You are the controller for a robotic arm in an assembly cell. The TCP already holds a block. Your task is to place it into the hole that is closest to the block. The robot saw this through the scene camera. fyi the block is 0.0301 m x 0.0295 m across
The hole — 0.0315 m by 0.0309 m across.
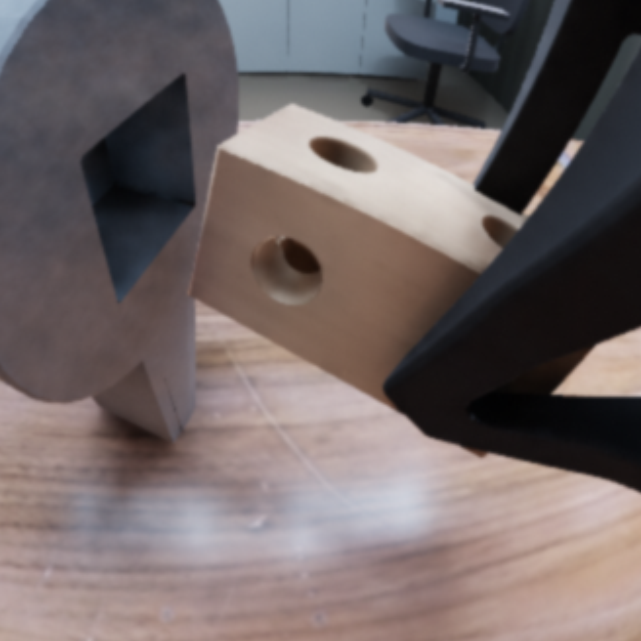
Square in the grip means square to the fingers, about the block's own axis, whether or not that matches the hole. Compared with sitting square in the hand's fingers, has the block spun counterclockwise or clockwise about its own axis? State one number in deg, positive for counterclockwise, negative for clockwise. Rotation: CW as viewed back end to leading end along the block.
-13

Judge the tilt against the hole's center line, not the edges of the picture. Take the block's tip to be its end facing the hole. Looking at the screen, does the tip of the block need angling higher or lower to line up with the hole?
Lower

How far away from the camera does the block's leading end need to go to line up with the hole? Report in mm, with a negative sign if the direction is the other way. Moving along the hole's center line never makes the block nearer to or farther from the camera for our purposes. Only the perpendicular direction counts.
-8.7

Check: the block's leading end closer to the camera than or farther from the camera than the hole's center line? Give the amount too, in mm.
Farther, 8.7 mm

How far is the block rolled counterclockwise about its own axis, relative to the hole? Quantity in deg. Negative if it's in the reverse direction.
-11
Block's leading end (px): x=241, y=194
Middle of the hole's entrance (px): x=151, y=187
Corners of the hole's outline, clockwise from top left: x=79, y=158, x=185, y=71, x=196, y=205, x=118, y=305
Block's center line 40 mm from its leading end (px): x=442, y=295
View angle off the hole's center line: 62°

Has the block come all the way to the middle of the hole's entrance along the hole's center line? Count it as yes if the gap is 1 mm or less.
No
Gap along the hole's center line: 13.6 mm
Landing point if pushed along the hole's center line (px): x=176, y=177
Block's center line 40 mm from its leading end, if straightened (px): x=456, y=260
